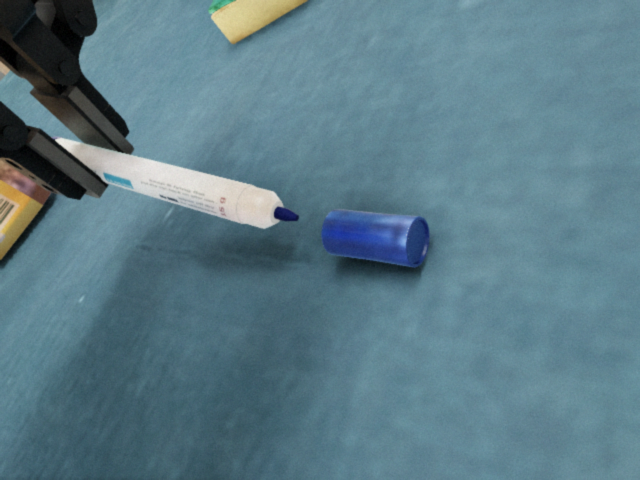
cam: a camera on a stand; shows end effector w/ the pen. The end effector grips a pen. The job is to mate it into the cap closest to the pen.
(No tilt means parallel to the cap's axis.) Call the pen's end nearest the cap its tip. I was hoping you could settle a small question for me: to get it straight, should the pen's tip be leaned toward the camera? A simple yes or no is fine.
Yes
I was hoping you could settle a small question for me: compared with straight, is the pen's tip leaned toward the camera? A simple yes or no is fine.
No
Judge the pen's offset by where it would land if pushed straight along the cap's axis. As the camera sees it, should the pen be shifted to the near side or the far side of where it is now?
the far side
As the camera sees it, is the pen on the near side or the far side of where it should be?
the near side
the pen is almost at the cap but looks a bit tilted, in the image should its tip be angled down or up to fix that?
its tip should be angled up.
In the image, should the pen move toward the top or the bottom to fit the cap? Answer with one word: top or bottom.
bottom
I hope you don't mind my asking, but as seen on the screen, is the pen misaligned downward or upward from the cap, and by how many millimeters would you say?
Upward, 3 mm
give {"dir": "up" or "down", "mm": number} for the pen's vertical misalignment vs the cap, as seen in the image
{"dir": "up", "mm": 3}
